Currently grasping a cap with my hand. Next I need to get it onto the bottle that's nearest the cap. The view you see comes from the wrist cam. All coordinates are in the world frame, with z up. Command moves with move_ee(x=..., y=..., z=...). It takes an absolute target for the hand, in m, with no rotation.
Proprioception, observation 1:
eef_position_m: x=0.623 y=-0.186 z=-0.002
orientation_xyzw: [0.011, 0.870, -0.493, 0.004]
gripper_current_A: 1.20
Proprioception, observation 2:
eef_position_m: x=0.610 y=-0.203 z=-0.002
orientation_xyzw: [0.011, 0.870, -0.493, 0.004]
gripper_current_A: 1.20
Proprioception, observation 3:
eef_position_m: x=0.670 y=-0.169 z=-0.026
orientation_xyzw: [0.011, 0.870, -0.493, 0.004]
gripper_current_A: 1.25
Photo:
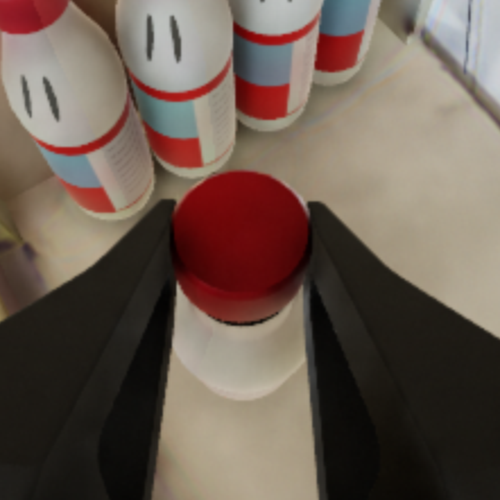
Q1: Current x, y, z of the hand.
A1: x=0.670 y=-0.169 z=-0.026
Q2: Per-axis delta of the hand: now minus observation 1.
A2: x=0.047 y=0.017 z=-0.024
